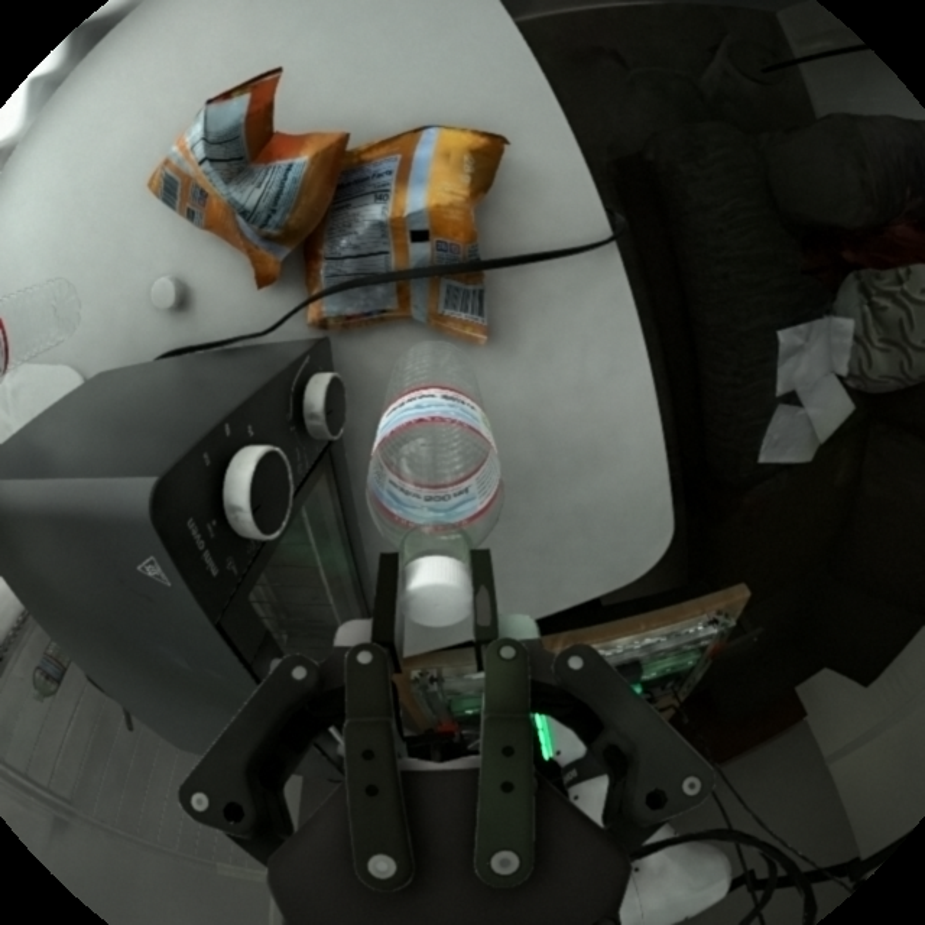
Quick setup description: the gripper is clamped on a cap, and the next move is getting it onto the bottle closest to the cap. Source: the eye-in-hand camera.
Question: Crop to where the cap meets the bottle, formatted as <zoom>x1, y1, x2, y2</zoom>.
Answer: <zoom>370, 470, 520, 620</zoom>
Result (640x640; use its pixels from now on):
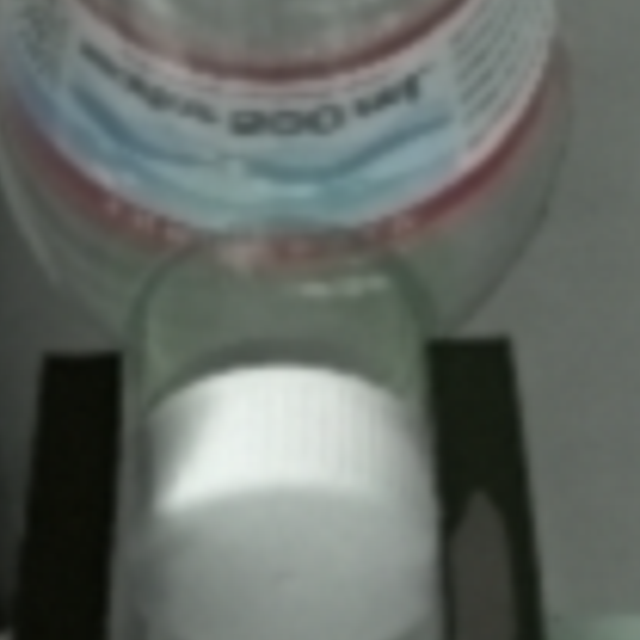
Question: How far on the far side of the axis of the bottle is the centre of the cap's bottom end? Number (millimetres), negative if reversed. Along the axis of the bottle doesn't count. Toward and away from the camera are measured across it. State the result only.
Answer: 3.4
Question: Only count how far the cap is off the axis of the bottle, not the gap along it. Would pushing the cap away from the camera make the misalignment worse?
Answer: Yes
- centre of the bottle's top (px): x=281, y=344
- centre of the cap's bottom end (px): x=284, y=478
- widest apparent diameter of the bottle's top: 315 px
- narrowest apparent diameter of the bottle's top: 222 px
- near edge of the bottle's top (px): x=279, y=224
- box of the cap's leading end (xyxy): [124, 368, 445, 574]
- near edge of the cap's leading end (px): x=282, y=367
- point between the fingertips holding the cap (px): x=282, y=430
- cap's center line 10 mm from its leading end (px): x=284, y=571
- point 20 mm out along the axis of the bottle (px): x=284, y=517
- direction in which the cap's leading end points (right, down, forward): [-0.05, -0.54, 0.84]
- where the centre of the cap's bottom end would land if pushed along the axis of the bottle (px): x=282, y=370
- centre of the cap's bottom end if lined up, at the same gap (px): x=283, y=452
